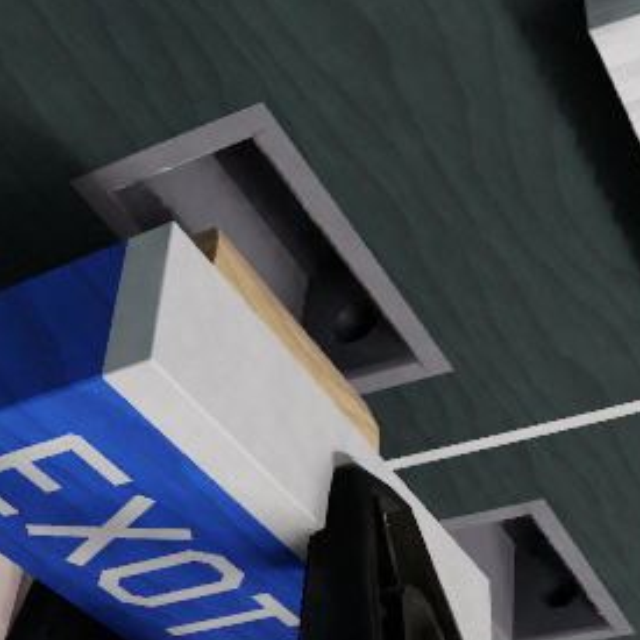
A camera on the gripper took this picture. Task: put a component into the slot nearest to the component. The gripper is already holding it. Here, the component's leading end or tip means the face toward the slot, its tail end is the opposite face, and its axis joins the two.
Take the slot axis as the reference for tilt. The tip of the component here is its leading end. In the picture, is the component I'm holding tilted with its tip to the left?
Yes
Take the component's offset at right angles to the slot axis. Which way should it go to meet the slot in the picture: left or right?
Right
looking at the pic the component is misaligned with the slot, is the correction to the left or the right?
to the right
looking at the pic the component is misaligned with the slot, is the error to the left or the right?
to the left
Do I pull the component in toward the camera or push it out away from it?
Pull it in toward the camera, 3 mm.
